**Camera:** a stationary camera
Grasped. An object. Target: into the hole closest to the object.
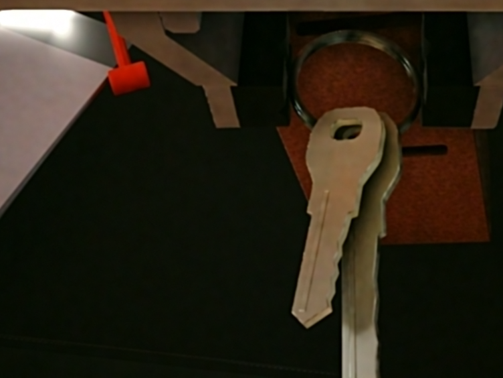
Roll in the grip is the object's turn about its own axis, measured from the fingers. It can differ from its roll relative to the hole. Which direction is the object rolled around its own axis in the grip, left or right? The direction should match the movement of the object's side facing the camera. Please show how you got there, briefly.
Across its leading end, its midline runs from (329, 29) to (387, 36)
Square in the fingers, that would run from (329, 31) to (388, 34)
So it's rolled about 8° right
Final answer: right
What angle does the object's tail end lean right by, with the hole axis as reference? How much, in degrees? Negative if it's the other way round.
4
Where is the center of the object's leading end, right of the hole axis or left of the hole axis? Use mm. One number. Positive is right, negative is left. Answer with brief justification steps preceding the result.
Leading end at (358, 33), hole at (357, 23)
Gap along the axis ≈ 2.7 mm
Pushed straight in, it lands at (360, 24)
Its miss has a component of 2.6 px right
Scale that way ≈ 4.78 px/mm
Offset = 2.6 / 4.78 = 0.5 mm
Final answer: 0.5
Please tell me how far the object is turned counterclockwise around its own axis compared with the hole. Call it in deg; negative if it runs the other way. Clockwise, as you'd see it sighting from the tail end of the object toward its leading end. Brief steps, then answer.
Across its leading end, its midline runs from (329, 29) to (387, 36)
Matched to the hole, that would run from (330, 35) to (387, 30)
So it's rolled about 20° clockwise
Final answer: -20
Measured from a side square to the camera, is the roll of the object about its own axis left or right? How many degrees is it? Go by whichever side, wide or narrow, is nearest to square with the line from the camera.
right, 6°
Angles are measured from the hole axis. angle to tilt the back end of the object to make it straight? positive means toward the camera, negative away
+10°
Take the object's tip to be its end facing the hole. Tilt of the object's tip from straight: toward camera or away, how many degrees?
Toward, 10°
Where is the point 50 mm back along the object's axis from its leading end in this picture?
(345, 261)
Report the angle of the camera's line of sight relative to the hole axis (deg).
42°
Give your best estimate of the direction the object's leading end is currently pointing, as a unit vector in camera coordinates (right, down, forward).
[0.06, -0.85, 0.52]
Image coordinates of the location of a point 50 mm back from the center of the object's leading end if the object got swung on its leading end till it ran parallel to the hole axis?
(330, 237)
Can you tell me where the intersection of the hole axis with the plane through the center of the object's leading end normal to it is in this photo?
(356, 32)
